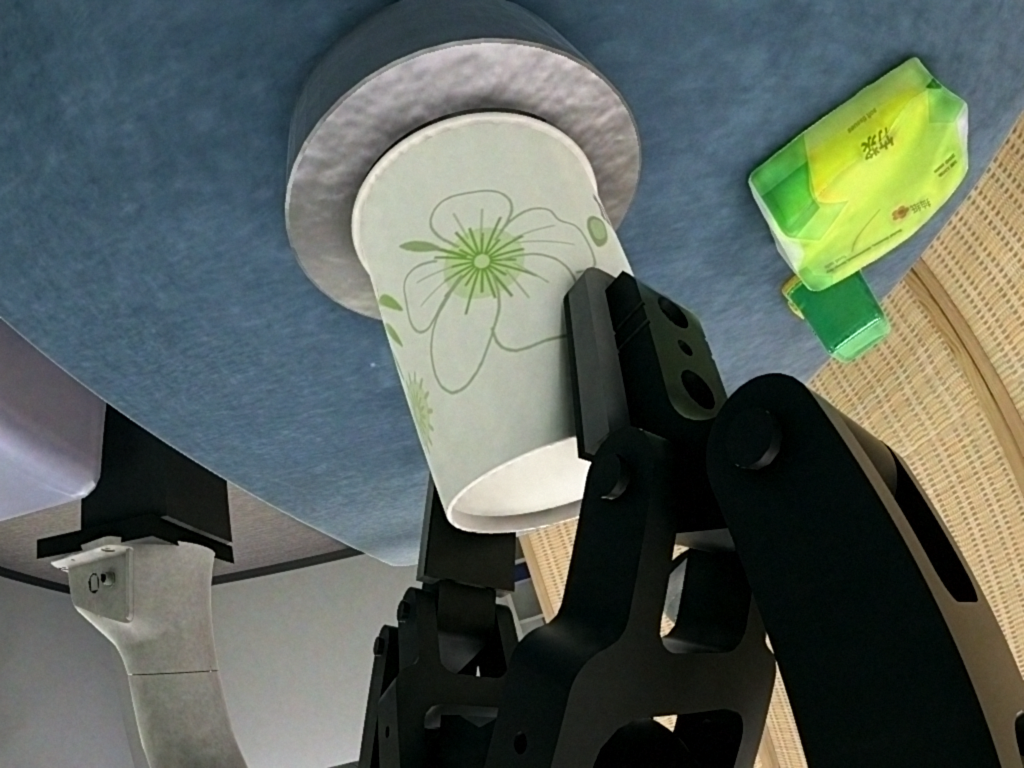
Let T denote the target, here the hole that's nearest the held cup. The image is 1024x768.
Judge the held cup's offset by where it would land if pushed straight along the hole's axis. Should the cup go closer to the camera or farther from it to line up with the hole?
Farther
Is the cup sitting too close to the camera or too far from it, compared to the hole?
Too close
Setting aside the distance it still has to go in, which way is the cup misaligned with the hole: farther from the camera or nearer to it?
Nearer
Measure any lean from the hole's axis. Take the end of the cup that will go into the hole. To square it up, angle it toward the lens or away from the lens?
Toward the lens
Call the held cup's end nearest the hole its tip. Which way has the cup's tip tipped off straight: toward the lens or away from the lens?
Away from the lens, by 4°.
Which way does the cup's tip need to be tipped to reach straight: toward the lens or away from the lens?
Toward the lens, by 4°.
